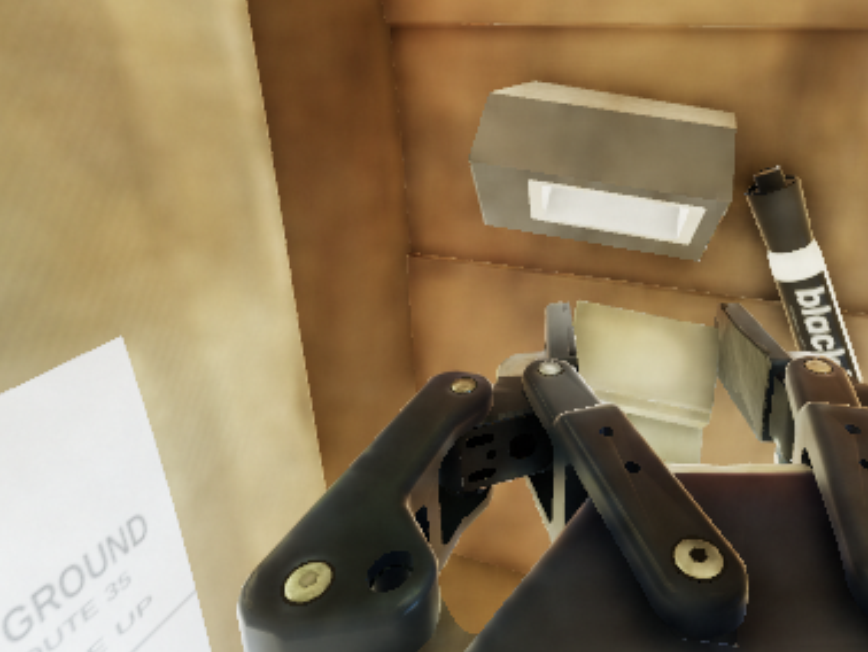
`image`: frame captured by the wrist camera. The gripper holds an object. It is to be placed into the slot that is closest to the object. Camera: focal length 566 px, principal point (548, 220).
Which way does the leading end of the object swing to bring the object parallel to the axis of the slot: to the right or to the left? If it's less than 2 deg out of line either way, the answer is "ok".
ok

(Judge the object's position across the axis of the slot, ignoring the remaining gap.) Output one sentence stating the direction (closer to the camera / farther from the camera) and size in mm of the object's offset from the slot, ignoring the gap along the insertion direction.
The object is 14 mm farther from the camera.

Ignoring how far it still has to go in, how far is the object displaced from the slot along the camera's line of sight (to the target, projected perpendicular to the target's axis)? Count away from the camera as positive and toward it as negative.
+14 mm
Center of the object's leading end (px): (644, 322)
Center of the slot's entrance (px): (612, 213)
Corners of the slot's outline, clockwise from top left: (542, 185), (689, 209), (676, 240), (543, 217)
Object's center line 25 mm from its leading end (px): (633, 404)
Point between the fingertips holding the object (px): (640, 329)
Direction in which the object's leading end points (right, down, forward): [0.21, -0.86, 0.46]
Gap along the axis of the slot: 29 mm
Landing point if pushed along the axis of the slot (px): (655, 240)
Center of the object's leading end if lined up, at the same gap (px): (597, 299)
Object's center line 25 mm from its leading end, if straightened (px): (634, 405)
